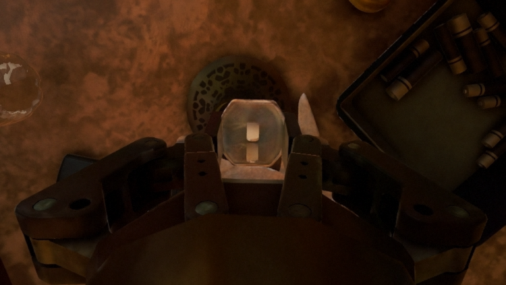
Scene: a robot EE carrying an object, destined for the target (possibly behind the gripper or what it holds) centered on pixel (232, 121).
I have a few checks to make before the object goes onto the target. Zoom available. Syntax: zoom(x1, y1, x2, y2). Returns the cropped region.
zoom(160, 30, 330, 200)
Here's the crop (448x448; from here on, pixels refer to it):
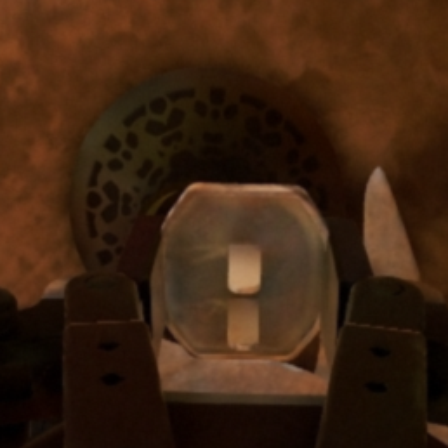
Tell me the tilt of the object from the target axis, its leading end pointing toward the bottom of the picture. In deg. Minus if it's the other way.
-18.9
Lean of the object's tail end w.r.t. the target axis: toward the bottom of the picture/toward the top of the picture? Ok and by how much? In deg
down, 18.9°
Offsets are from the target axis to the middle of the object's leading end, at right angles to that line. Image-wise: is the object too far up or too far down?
Too far down
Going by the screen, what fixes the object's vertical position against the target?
Bring it higher
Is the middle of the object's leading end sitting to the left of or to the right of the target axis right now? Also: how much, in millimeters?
right, 13 mm
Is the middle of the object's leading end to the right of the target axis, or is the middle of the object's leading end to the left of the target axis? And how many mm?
right, 13 mm
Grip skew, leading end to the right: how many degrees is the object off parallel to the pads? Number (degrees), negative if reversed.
0.2
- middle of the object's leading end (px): (244, 271)
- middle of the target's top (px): (191, 242)
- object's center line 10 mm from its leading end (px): (244, 296)
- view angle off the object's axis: 28.5°
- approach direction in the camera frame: [0.00, -0.20, 0.98]
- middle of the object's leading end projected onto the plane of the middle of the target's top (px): (244, 251)
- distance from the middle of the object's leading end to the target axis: 13 mm
